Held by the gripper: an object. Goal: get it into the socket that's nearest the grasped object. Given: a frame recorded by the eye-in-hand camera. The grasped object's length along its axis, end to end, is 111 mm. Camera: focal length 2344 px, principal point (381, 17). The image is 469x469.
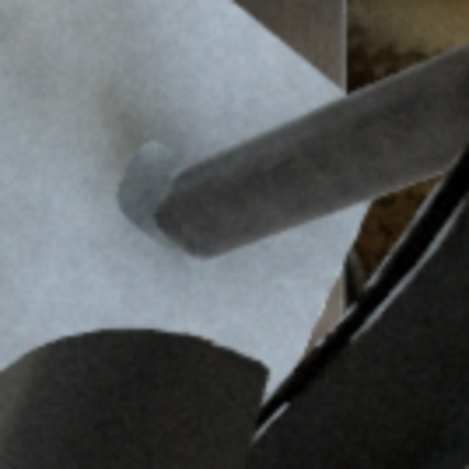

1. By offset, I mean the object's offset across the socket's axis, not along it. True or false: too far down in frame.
True
